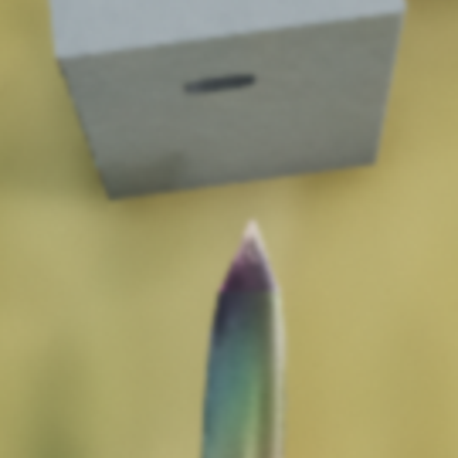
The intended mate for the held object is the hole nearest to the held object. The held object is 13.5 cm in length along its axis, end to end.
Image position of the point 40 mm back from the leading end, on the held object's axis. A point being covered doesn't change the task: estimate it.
(243, 419)
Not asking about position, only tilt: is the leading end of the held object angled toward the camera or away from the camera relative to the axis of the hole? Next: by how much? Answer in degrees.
Away, 1°
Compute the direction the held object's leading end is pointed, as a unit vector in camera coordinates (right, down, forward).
[0.04, -0.97, 0.22]
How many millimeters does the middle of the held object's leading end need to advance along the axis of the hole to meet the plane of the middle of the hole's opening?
32.7 mm
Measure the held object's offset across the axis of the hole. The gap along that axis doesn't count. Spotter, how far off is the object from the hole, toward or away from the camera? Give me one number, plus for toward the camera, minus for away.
+4.1 mm
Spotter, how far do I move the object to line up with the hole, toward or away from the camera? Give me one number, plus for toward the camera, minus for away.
-4.1 mm
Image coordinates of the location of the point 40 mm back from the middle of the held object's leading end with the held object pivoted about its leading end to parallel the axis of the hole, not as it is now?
(281, 418)
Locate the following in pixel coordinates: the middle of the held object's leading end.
(252, 219)
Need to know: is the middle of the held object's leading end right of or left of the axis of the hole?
Right
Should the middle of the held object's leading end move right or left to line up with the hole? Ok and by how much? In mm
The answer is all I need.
Left, 2.9 mm
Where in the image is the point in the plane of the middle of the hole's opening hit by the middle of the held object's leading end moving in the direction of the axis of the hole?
(231, 70)
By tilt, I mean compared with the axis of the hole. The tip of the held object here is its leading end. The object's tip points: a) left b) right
b
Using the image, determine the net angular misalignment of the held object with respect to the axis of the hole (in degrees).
10°
